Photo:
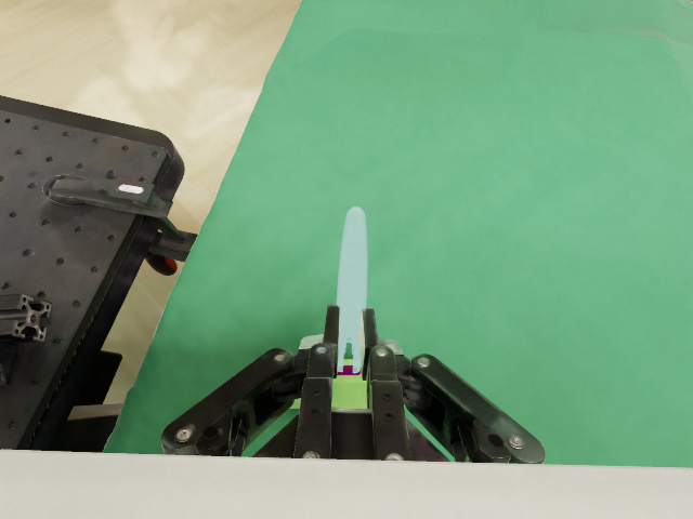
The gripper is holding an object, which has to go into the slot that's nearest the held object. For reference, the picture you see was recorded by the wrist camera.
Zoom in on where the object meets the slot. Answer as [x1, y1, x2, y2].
[290, 300, 420, 430]
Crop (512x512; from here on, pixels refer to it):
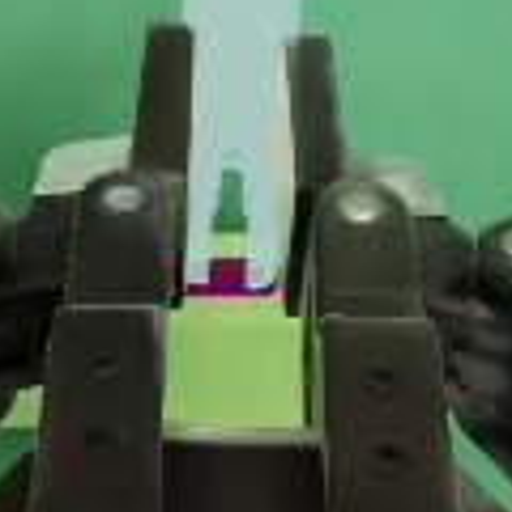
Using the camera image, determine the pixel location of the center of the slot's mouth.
[225, 276]
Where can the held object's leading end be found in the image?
[227, 272]
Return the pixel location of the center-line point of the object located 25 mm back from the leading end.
[233, 162]
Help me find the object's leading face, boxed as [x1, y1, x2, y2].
[178, 256, 276, 289]
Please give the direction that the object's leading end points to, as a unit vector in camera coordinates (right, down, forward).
[-0.03, 0.85, 0.52]
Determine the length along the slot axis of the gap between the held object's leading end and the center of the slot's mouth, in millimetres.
11.1
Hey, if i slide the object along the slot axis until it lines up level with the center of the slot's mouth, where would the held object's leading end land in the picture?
[225, 308]
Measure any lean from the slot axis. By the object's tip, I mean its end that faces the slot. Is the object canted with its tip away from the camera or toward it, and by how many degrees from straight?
Tip toward the camera, 8.9°
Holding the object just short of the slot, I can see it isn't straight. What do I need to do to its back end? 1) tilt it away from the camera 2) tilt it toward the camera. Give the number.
2
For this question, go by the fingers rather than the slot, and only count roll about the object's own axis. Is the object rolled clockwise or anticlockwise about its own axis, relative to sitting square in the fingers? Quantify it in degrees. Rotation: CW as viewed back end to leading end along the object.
4.3° clockwise
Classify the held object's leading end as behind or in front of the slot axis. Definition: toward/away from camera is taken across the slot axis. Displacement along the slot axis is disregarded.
In front
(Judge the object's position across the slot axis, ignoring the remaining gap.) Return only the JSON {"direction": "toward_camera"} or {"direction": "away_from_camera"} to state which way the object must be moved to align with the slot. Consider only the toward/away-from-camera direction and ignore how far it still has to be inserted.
{"direction": "away_from_camera"}
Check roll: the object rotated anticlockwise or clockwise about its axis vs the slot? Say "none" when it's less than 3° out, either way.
Clockwise
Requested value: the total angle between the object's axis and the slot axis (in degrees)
8.9
